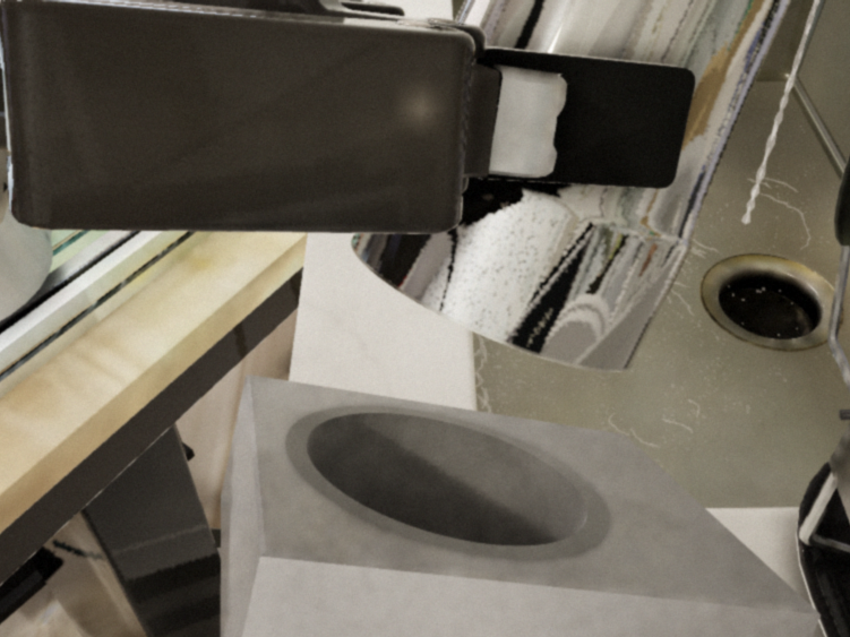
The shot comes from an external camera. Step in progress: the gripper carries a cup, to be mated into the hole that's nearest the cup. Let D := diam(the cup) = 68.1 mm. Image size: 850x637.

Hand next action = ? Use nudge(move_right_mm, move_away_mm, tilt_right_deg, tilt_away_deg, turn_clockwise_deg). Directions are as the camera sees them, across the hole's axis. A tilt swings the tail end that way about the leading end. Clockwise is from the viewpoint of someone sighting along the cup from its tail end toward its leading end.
nudge(0.4, 11.8, -9, 3, 0)
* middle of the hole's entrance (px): (447, 470)
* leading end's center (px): (492, 297)
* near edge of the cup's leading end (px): (480, 336)
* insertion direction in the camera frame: [-0.24, 0.94, 0.23]
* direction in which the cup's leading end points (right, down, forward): [-0.38, 0.88, 0.28]
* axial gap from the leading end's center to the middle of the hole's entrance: 47.4 mm
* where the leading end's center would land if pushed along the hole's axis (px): (440, 488)
